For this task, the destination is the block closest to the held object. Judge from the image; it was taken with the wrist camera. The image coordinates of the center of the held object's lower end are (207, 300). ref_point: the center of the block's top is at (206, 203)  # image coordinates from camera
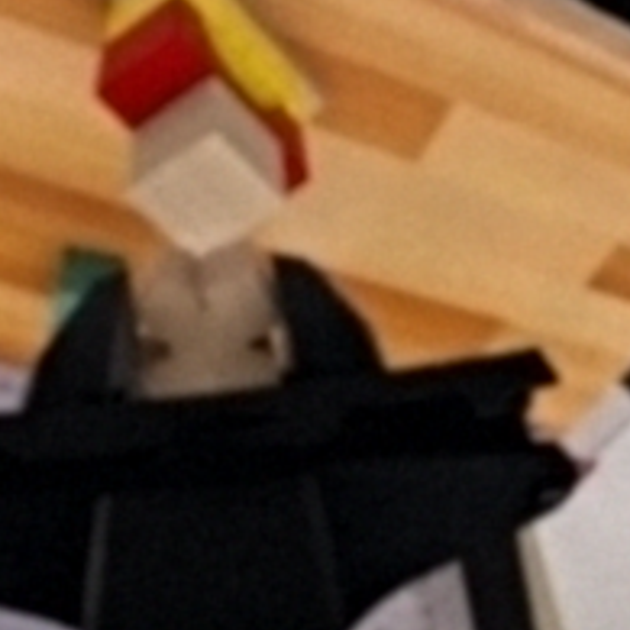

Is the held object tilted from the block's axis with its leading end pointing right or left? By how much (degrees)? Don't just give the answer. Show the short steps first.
Leading end at (207, 300)
20 mm back along its center line: (207, 333)
If it were straight, that would be at (208, 370)
The difference has a component of 0.9 px left
At about 5.12 px/mm, that's 0.9 / 5.12 = 0.2 mm
Its tail end leans asin(0.2 / 20) = 1° that way, so its leading end points right
=> Right, 1°
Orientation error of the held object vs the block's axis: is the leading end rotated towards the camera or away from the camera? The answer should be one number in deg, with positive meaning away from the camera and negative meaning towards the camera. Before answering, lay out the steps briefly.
If it were straight, the held object would be seen about 44° from end-on
It's seen about 18° from end-on
Its tail end leans 44 - 18 = 26° towards the camera, so its leading end points away from the camera
=> 26
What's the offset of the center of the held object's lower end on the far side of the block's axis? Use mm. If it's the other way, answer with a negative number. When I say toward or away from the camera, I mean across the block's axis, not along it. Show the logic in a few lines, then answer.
Leading end at (207, 300), block at (206, 203)
Gap along the axis ≈ 34.4 mm
Pushed straight on, it lands at (205, 202)
Its miss has a component of 1.1 px towards the camera
Scale that way ≈ 3.23 px/mm
Offset = 1.1 / 3.23 = 0.3 mm
=> -0.3
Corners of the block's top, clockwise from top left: (122, 198), (215, 133), (289, 208), (198, 265)
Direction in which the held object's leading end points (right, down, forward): [-0.06, -0.18, 0.98]
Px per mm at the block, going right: 4.1
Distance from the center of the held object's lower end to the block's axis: 0.4 mm
